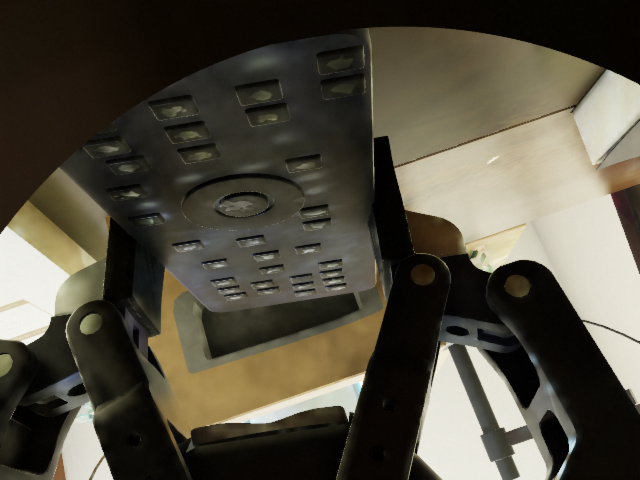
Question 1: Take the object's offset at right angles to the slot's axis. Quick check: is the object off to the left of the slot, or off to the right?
It's off to the right.
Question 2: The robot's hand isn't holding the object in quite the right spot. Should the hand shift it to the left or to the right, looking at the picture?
It should shift it to the left.
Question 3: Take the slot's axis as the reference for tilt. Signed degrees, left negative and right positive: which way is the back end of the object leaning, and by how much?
-2.8°
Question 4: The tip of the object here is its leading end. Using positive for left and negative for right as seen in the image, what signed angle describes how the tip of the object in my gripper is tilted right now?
-2.8°
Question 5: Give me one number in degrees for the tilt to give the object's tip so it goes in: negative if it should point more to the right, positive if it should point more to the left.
+2.8°
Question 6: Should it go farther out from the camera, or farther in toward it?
Farther in toward the camera, 6.2 mm.
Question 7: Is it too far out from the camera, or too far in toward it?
Too far out from the camera, 6.2 mm.
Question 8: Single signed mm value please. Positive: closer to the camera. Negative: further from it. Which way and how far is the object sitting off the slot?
-6.2
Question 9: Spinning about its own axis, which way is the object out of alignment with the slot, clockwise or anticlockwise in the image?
It's out clockwise.
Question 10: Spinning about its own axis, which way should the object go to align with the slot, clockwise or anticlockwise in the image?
It should go anticlockwise.
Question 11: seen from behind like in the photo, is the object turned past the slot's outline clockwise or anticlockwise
clockwise
